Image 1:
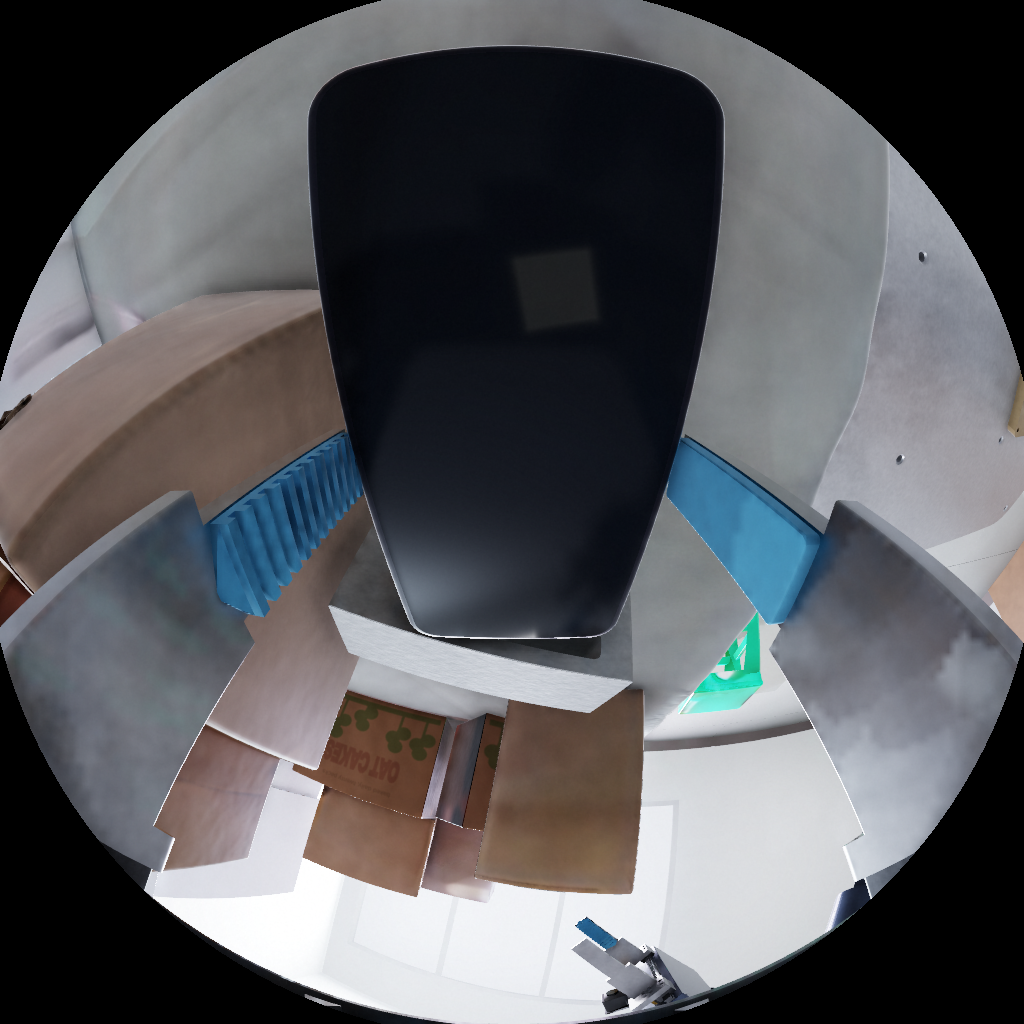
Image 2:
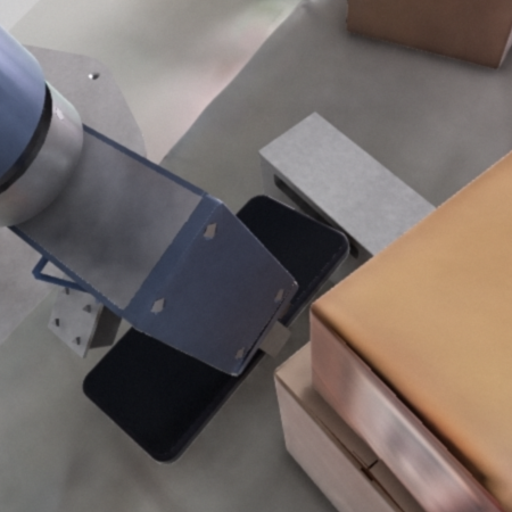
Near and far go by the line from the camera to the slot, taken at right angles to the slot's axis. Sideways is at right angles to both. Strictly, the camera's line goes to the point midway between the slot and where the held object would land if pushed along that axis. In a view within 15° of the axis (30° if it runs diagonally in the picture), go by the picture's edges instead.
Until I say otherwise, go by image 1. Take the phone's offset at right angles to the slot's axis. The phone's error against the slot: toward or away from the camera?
Toward
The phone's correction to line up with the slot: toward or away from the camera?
Away
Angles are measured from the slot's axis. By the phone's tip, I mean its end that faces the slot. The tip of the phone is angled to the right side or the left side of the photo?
It is angled to the right side.
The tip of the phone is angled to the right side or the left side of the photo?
It is angled to the right side.
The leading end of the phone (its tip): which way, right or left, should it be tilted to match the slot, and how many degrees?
Left, 11.7°
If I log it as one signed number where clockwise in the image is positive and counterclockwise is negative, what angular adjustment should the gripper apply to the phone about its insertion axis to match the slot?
8.8°
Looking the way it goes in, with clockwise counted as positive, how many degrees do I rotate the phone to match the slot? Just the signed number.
+8.8
